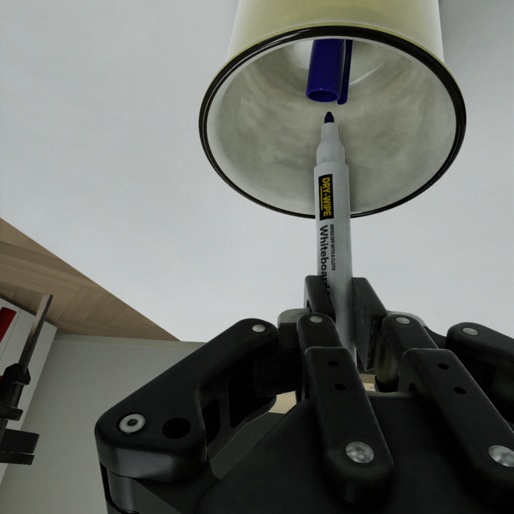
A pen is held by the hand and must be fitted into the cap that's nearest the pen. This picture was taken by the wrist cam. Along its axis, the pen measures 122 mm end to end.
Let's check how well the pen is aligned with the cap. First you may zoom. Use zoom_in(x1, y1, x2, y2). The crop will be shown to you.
zoom_in(290, 60, 400, 170)
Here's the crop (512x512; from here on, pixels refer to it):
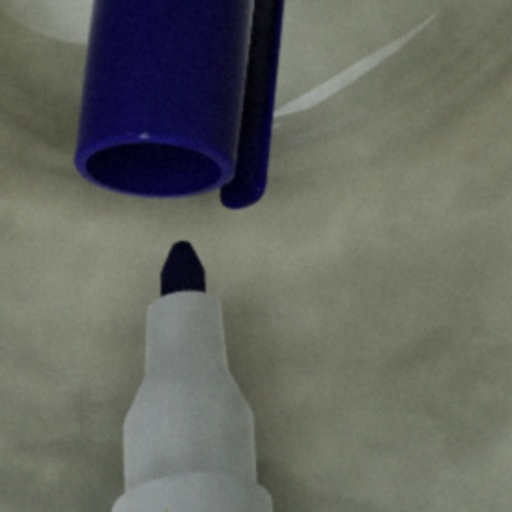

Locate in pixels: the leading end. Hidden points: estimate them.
[181, 242]

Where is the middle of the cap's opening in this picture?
[153, 169]

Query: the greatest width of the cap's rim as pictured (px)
137 px

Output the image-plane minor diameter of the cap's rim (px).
51 px

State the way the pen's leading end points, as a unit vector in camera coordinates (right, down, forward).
[0.01, -0.98, 0.22]

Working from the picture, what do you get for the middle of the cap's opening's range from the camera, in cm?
20.0 cm

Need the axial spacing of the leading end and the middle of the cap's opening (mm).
5.3 mm

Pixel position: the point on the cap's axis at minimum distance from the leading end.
[146, 223]

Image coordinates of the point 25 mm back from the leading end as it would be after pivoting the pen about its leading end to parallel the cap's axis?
[151, 493]

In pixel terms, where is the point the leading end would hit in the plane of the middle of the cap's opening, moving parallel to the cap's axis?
[187, 189]

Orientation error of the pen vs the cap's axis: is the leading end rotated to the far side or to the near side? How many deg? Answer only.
far side, 13.5°

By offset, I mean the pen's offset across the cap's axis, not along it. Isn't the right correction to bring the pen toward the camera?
Yes

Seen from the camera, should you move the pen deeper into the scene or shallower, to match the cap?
Shallower

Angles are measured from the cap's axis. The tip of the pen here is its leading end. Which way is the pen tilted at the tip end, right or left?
Left

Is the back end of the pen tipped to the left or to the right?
right
